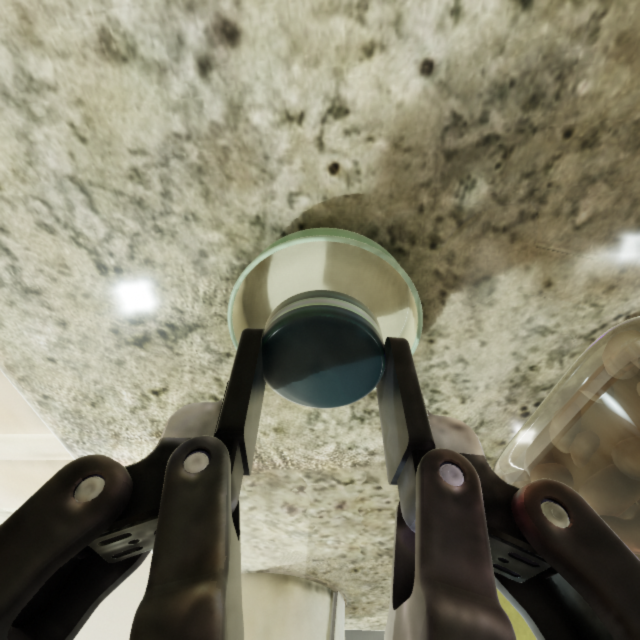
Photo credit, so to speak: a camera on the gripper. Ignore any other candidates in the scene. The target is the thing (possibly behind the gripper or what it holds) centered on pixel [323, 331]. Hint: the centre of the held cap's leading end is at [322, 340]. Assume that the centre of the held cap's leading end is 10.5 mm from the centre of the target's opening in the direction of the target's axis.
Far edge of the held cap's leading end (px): [320, 382]
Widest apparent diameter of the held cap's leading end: 118 px
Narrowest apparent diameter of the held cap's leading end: 93 px
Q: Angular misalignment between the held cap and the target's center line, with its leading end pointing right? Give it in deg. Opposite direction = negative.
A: 0
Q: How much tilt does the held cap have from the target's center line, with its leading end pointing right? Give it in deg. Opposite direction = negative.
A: 0
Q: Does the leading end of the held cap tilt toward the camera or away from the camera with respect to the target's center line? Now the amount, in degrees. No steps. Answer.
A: 1° toward
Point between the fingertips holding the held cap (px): [322, 351]
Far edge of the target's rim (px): [319, 397]
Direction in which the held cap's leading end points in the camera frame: [0.04, -0.56, 0.83]
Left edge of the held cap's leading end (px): [264, 337]
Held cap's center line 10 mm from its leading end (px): [321, 359]
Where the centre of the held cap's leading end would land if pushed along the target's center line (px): [323, 323]
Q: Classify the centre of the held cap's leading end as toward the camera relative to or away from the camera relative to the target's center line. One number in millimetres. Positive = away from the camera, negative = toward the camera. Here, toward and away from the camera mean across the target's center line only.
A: -4
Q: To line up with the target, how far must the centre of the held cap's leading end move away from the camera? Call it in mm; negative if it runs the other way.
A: 4
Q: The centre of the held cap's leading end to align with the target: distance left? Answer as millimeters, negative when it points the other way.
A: 0
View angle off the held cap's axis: 38°
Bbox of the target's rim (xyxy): [232, 242, 418, 397]
